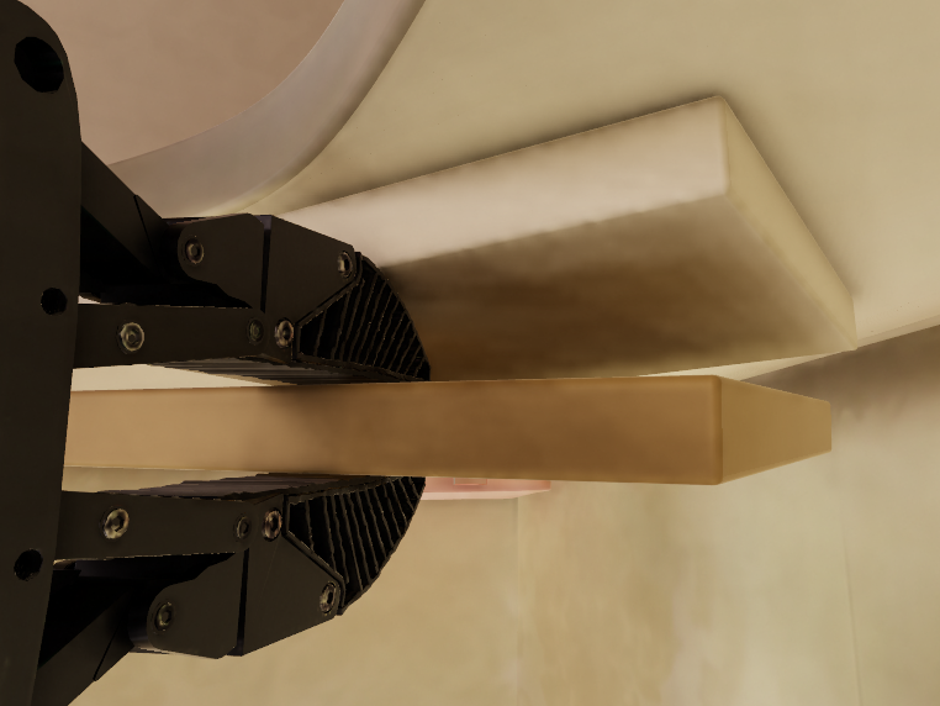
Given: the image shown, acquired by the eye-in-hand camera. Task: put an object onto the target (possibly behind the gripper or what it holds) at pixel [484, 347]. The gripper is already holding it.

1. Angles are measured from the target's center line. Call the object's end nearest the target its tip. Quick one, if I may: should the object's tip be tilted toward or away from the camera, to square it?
Away
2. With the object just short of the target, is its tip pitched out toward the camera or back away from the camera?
Out toward the camera
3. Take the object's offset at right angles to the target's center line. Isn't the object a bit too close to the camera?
Yes
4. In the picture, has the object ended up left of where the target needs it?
Yes
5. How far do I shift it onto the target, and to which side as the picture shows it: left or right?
8.0 mm to the right
